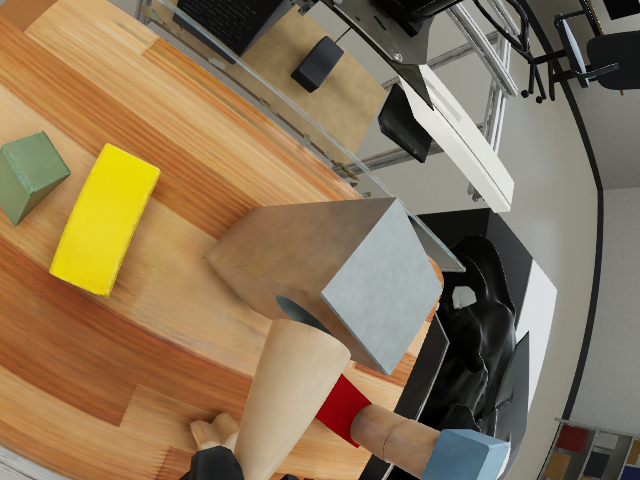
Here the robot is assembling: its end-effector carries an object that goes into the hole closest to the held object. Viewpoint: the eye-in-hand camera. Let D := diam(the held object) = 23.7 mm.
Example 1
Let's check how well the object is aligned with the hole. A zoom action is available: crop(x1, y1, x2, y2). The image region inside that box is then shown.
crop(80, 100, 460, 480)
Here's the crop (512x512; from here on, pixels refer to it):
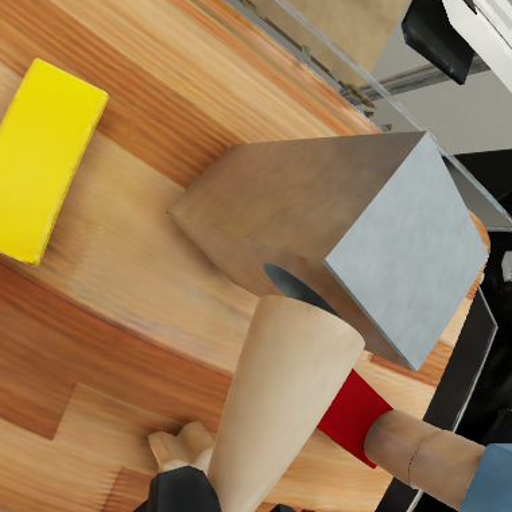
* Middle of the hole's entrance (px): x=303, y=298
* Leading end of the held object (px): x=310, y=325
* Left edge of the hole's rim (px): x=263, y=265
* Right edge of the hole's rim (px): x=345, y=331
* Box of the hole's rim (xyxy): [263, 263, 346, 331]
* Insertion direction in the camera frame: [0.61, -0.68, 0.41]
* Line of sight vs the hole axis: 78°
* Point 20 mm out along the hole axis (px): x=255, y=356
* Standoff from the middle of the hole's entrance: 8.6 mm
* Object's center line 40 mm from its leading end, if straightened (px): x=185, y=471
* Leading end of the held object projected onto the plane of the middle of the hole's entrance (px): x=335, y=294
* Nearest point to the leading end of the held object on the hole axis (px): x=283, y=323

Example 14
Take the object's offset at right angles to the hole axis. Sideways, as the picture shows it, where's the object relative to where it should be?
Too far right

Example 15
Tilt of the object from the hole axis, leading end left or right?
Left

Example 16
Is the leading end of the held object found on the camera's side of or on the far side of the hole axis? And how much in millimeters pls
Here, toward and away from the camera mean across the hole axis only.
Camera's side, 23.9 mm

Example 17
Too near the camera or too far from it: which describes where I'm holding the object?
Too near the camera.

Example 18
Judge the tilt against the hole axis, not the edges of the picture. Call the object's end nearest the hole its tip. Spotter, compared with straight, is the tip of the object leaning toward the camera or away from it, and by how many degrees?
Away from the camera, 9°
